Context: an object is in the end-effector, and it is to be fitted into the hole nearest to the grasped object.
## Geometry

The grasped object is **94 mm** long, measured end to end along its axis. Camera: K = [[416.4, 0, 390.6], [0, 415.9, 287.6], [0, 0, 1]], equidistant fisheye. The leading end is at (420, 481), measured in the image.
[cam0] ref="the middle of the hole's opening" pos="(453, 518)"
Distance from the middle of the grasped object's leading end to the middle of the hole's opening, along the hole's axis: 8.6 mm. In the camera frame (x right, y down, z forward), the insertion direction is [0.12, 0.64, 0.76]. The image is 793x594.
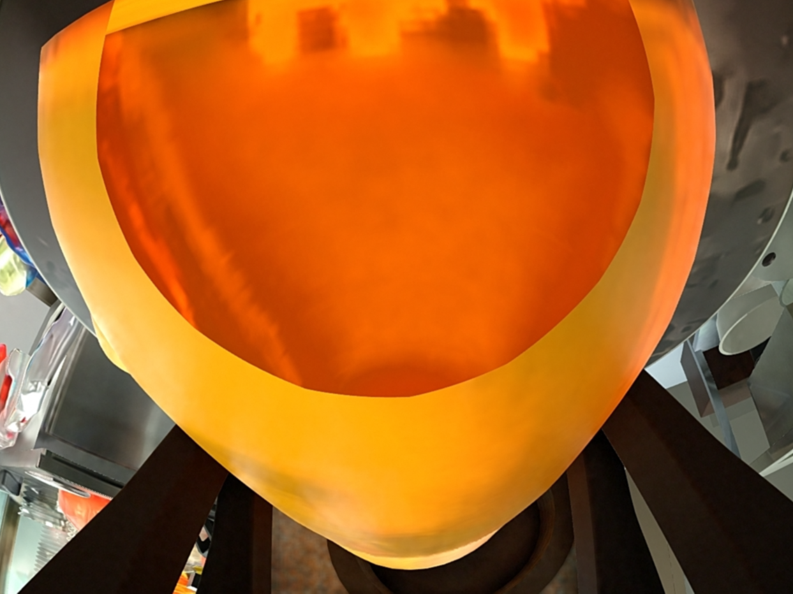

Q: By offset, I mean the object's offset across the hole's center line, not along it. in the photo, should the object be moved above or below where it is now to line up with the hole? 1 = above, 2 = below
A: 2
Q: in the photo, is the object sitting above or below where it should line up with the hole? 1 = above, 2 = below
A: 1
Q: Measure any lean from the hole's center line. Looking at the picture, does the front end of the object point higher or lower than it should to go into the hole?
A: lower
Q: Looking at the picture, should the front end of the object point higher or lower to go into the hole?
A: higher
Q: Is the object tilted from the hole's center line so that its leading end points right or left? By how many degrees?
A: Left, 1°
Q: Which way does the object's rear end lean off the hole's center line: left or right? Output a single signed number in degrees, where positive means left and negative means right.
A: -1
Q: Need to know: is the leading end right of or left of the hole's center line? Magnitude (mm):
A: Left, 7.2 mm
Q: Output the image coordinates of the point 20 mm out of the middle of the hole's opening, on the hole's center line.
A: (455, 504)
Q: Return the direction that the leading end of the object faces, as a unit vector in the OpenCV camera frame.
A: [0.09, 0.74, 0.66]
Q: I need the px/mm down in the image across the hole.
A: 3.9
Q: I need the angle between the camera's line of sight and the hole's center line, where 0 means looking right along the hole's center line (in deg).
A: 8°
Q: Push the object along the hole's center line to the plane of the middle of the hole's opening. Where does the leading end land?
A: (422, 489)
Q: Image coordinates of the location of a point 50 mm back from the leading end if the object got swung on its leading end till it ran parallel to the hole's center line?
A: (398, 386)
